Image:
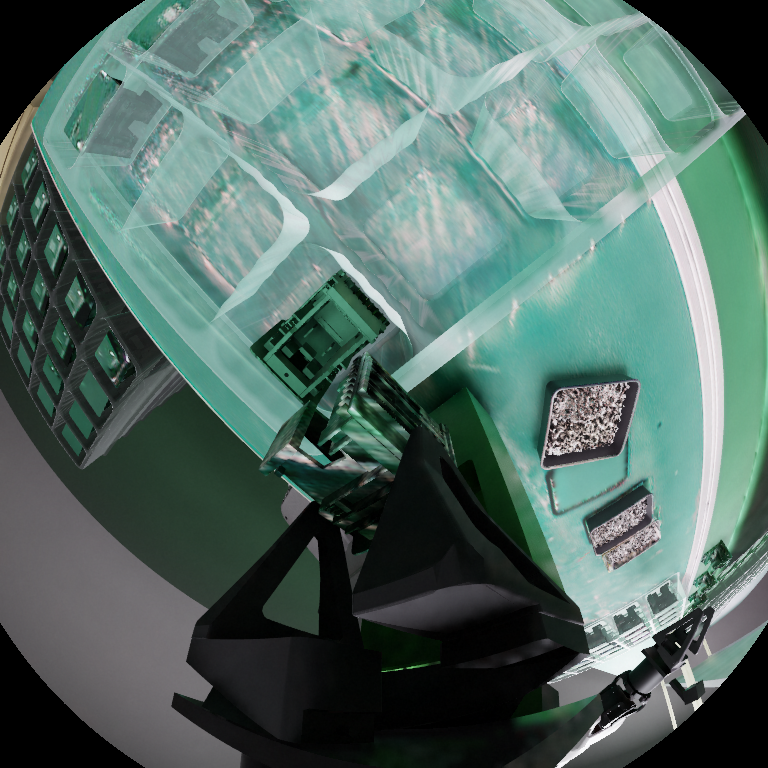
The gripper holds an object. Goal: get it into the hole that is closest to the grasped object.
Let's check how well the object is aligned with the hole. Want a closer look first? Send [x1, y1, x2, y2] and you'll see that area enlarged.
[260, 330, 570, 640]
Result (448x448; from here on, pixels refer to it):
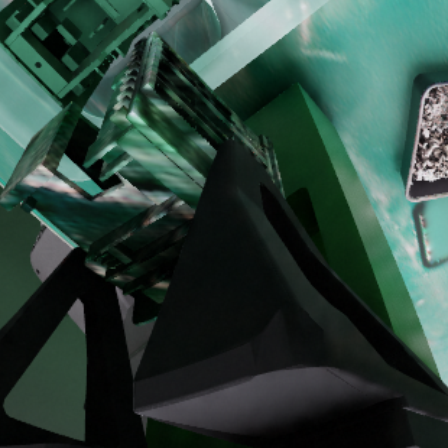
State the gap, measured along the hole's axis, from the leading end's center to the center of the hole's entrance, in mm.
25.0 mm
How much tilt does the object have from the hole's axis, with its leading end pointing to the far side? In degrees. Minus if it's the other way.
2
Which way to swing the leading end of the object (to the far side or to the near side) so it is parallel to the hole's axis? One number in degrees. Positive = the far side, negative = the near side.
-2
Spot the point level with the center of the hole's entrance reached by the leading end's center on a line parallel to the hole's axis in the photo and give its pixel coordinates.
x=253, y=271
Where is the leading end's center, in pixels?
x=207, y=233
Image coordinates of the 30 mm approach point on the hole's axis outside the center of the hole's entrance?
x=186, y=238
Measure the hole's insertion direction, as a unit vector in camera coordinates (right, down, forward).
[0.68, 0.68, 0.27]
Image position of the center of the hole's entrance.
x=245, y=283
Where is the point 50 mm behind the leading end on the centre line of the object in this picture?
x=90, y=135
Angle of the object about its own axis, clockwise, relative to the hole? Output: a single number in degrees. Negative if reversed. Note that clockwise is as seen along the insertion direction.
1
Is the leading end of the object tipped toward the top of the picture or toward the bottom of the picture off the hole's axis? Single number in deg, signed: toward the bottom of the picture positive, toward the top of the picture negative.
-1
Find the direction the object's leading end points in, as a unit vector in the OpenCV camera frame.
[0.67, 0.68, 0.31]
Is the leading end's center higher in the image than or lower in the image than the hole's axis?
higher
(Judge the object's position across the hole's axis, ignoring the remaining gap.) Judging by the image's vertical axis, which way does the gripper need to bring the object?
Down
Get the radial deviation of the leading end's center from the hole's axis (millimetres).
5.1 mm
